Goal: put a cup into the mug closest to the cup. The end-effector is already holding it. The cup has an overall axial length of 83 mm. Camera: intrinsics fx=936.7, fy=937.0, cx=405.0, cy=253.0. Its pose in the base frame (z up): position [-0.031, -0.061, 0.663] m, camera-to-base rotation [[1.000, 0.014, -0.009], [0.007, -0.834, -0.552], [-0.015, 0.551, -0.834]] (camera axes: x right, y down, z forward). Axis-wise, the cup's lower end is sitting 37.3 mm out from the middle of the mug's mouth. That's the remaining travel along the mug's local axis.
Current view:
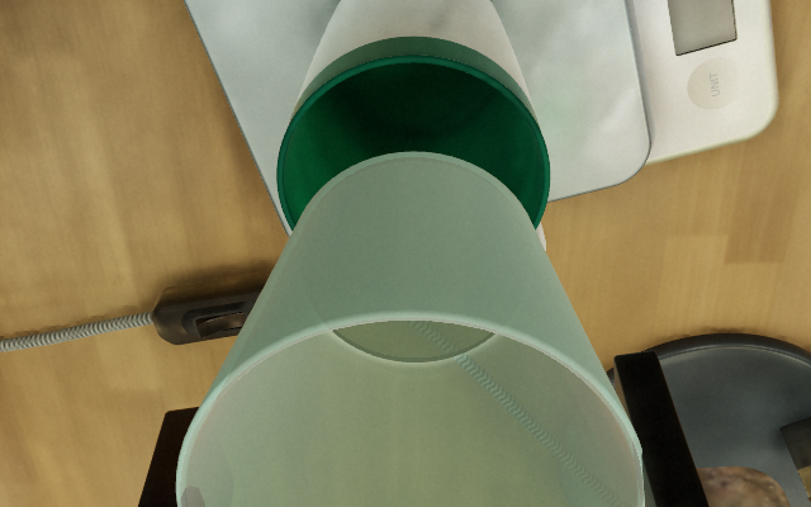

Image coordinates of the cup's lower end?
[414, 262]
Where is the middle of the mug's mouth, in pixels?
[413, 186]
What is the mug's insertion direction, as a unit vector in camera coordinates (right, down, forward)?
[0.01, -0.55, 0.83]
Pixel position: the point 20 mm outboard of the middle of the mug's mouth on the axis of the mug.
[412, 225]
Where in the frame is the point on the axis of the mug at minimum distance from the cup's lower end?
[411, 263]
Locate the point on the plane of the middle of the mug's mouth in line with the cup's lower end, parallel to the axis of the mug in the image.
[415, 186]
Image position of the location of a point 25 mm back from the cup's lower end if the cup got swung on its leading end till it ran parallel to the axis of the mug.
[414, 327]
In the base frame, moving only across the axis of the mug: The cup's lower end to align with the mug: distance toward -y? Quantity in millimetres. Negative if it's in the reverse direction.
+0.1
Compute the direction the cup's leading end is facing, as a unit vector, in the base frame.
[0.00, -0.08, -1.00]
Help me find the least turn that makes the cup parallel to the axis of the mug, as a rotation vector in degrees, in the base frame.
[5, 0, 0]
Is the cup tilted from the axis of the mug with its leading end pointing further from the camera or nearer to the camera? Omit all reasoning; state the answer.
further
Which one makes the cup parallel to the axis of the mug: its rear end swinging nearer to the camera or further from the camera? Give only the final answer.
further
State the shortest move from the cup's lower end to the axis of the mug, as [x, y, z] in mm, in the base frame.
[-0.7, -0.1, 0.0]
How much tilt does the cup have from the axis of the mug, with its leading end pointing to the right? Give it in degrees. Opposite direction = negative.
0
